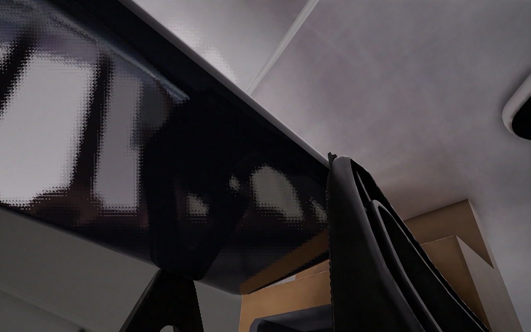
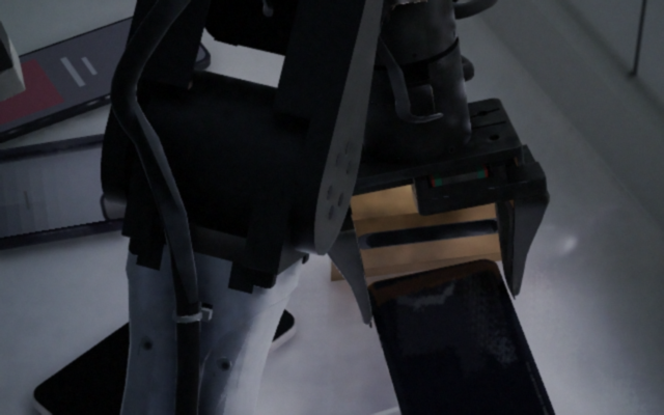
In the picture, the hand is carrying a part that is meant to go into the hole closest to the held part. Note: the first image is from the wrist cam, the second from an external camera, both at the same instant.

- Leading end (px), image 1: [306, 263]
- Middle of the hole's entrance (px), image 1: [324, 320]
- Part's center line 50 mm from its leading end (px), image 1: [193, 206]
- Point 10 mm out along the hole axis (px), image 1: [307, 313]
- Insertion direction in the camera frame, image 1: [0.72, 0.48, 0.50]
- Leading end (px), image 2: [429, 273]
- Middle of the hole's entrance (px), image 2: [432, 233]
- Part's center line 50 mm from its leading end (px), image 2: [447, 324]
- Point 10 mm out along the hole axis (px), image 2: [436, 242]
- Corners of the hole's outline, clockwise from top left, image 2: [365, 234], [499, 218], [499, 232], [366, 248]
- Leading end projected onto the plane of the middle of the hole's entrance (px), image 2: [423, 257]
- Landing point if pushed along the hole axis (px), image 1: [333, 276]

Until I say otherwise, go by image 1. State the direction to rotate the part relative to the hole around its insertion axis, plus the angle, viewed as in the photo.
clockwise, 6°

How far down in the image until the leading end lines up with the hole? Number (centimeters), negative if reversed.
1.6

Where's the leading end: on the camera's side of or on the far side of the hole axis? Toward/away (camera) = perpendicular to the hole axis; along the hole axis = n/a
Far side

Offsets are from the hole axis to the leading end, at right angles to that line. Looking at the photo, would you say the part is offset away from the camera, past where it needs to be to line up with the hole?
Yes

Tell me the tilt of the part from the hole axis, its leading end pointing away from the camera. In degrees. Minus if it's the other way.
0

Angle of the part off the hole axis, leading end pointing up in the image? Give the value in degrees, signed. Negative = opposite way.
-1

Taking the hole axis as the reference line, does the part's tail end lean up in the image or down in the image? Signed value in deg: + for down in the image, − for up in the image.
-1

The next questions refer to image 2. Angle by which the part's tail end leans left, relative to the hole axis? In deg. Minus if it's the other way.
1
